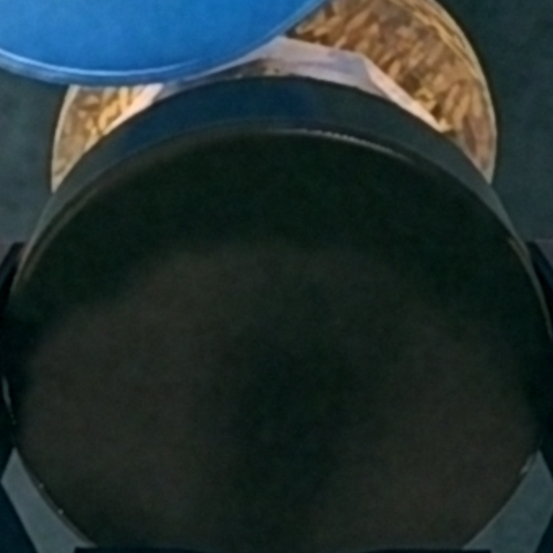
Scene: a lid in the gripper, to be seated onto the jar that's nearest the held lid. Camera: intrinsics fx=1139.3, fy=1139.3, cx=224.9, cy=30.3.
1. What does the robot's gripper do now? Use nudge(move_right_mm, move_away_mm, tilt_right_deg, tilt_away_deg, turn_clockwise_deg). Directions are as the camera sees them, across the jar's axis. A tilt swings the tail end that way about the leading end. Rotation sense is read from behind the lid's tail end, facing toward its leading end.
nudge(0.3, -0.4, 0, -3, 0)

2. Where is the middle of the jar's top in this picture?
(274, 253)

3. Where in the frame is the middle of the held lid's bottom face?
(272, 308)

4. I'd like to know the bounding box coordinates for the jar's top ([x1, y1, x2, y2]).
[76, 61, 474, 430]

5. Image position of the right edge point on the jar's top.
(475, 250)

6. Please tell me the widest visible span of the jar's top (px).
399

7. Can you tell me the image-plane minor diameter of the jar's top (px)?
369

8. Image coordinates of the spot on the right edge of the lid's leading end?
(523, 304)

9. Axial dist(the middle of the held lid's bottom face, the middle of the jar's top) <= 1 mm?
no

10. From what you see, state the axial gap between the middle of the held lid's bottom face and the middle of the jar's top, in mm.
16.0

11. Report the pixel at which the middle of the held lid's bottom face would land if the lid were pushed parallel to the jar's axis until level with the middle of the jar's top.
(271, 256)

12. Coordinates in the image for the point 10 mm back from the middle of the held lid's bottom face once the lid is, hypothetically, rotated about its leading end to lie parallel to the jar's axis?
(273, 346)
